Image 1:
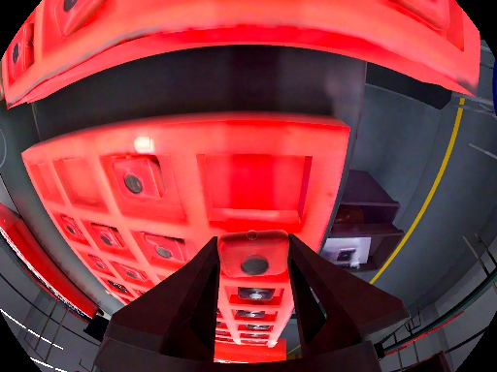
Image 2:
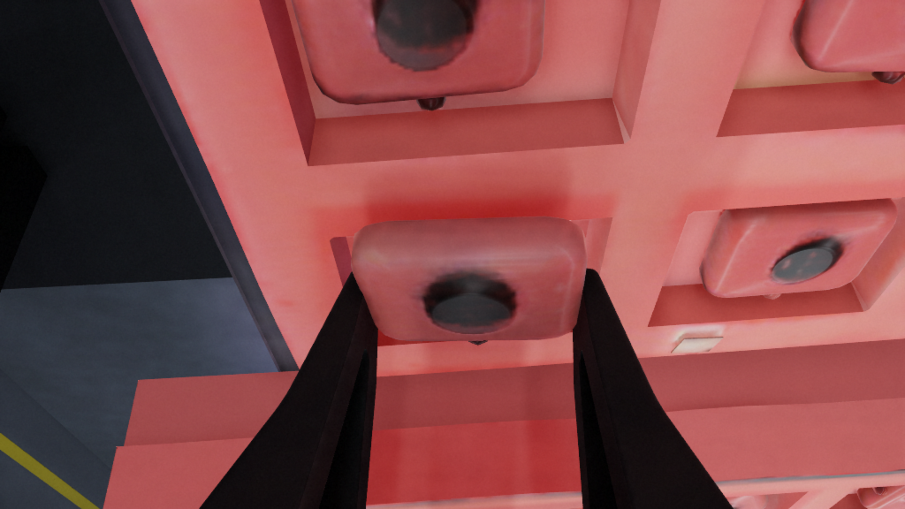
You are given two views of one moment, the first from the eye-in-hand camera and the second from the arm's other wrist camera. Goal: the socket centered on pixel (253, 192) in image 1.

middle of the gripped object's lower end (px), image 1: (253, 250)
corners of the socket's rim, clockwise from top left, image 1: (195, 153), (313, 155), (300, 223), (207, 220)
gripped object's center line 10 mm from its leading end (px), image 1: (254, 263)
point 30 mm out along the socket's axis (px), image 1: (249, 230)
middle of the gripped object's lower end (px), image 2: (472, 266)
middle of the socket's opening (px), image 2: (472, 289)
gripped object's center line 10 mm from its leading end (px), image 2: (471, 313)
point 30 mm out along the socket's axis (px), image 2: (483, 403)
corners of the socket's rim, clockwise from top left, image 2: (327, 236), (613, 216), (586, 331), (359, 347)
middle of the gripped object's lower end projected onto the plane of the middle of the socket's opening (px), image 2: (465, 201)
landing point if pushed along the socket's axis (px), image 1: (255, 231)
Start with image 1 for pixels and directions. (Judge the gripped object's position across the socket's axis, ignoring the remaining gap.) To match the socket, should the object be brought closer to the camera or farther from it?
Closer
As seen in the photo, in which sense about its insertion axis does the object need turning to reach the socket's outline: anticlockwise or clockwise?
clockwise
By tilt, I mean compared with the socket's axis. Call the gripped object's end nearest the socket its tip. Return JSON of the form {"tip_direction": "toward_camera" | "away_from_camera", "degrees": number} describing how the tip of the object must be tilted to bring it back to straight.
{"tip_direction": "toward_camera", "degrees": 6}
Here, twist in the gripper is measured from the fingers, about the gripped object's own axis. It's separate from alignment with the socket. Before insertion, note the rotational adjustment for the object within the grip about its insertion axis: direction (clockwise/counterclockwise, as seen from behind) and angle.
Clockwise, 3°
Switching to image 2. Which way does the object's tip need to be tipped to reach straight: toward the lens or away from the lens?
Away from the lens, by 5°.
